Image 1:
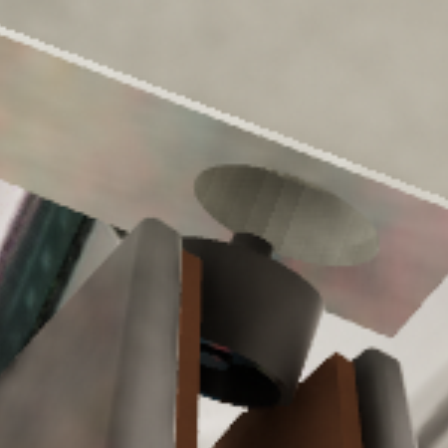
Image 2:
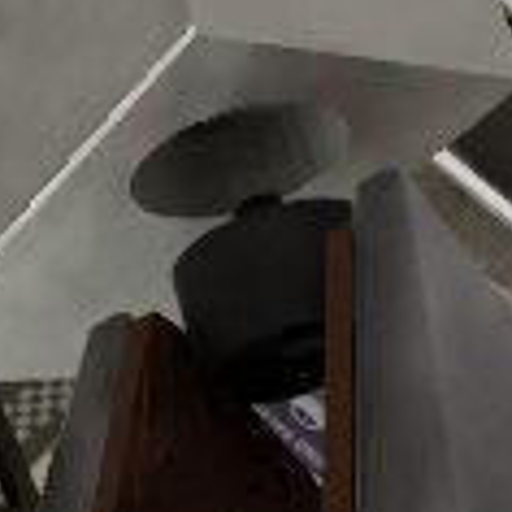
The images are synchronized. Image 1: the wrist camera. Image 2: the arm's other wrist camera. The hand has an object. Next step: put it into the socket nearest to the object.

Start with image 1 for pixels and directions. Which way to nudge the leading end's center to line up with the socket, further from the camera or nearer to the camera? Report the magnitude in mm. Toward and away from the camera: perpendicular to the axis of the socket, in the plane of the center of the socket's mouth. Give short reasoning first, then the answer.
Image 1: leading end at (252, 243), socket at (284, 217)
Image 2: leading end at (258, 206), socket at (240, 163)
Let g be the gap along the axis, d the offset away from image 1's camera, and s the offset to the right in image 1
s ≈ -1.8 mm
In image 1 it looks 3.2 mm out along the axis: 0.92 g + 0.4 d = 3.2
In image 2 it looks 0.3 mm across the axis (right is positive): 0.77 d + 0.64 s = 0.3
Solving: g = 2.7 mm, d = 1.9 mm
Final answer: Nearer, 1.9 mm
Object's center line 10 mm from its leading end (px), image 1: (216, 340)
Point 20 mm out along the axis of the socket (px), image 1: (206, 416)
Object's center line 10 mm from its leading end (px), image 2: (294, 322)
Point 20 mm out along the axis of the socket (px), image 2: (315, 408)
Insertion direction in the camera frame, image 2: [-0.29, -0.81, 0.51]
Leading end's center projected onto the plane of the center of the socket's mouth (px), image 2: (249, 176)
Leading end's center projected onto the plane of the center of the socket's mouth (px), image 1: (262, 218)

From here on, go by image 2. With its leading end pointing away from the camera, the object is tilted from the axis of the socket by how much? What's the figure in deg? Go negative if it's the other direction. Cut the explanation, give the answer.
1
